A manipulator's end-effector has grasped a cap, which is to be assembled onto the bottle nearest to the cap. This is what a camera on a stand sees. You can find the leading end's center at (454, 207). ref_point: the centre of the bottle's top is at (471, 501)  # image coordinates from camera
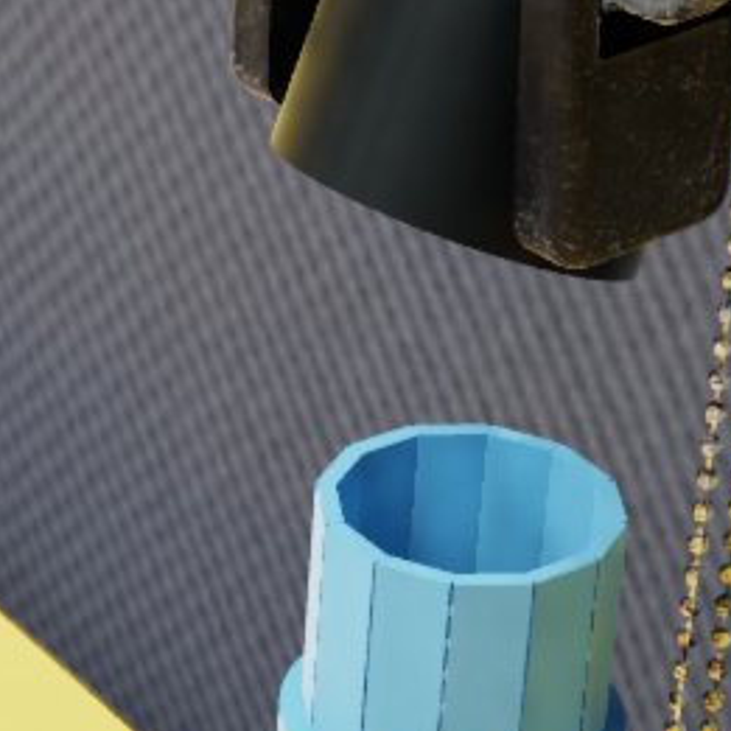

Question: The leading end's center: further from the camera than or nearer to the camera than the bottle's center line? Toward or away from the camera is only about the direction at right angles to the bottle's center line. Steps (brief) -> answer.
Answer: Leading end at (454, 207), bottle at (471, 501)
Gap along the axis ≈ 38.3 mm
Pushed straight on, it lands at (426, 546)
Its miss has a component of 48.7 px nearer to the camera
Scale that way ≈ 5.17 px/mm
Offset = 48.7 / 5.17 = 9.4 mm
Answer: Nearer
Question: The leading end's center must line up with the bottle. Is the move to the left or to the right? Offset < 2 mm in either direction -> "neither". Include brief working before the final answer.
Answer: Leading end at (454, 207), bottle at (471, 501)
Gap along the axis ≈ 38.3 mm
Pushed straight on, it lands at (426, 546)
Its miss has a component of 41.5 px to the left
Scale that way ≈ 9.89 px/mm
Offset = 41.5 / 9.89 = 4.2 mm
Answer: Right
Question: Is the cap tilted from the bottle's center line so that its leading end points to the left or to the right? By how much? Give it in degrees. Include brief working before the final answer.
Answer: Leading end at (454, 207)
10 mm back along its center line: (490, 110)
If it were straight, that would be at (462, 113)
The difference has a component of 27.5 px to the right
At about 10.53 px/mm, that's 27.5 / 10.53 = 2.6 mm
Its top leans asin(2.6 / 10) = 15° that way, so its leading end points to the left
Answer: 15° left
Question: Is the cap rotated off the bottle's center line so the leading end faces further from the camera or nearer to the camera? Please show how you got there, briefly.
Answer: If it were straight, the cap would be seen about 63° from end-on
It's seen about 81° from end-on
Its top leans 81 - 63 = 18° further from the camera, so its leading end points nearer to the camera
Answer: Nearer
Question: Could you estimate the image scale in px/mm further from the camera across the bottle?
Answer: 5.1
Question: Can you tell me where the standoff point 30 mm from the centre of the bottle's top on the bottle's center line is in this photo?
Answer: (494, 242)
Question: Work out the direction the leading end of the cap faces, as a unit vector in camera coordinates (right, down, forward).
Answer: [-0.34, 0.92, 0.21]
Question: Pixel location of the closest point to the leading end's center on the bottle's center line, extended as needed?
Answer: (501, 166)
